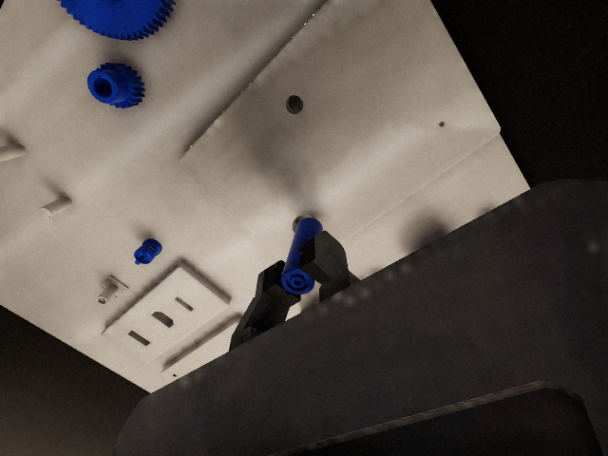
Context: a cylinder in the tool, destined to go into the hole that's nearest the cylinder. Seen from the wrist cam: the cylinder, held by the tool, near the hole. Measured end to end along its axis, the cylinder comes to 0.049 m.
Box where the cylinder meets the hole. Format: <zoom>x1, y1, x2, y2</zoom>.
<zoom>270, 170, 390, 290</zoom>
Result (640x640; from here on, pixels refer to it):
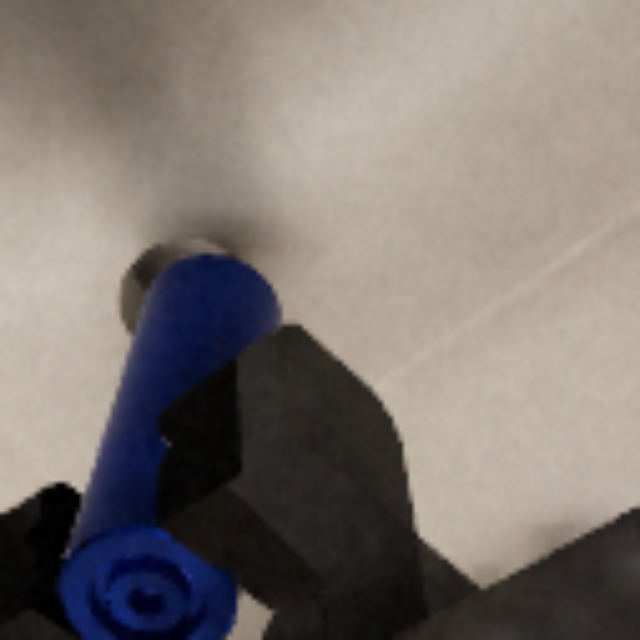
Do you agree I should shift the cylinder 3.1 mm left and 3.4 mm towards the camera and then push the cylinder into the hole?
Not yet. That move goes the wrong way. Swing the cylinder's tail end 5° right and 3° towards the camera, pivoting on its leading end. Shift the cylinder 3.1 mm left and 3.4 mm away from the camera. Then push it straight in.
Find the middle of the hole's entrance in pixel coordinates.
(187, 303)
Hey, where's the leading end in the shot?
(213, 313)
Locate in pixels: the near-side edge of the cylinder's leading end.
(218, 252)
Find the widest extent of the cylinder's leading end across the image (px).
139
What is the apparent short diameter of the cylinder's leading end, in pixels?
119
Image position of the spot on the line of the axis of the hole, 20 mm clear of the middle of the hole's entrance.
(179, 389)
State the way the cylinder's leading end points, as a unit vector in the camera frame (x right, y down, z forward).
[0.14, -0.51, 0.85]
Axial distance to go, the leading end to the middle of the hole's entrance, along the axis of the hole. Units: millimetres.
8.5 mm
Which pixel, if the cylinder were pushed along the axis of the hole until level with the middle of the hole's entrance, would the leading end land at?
(215, 280)
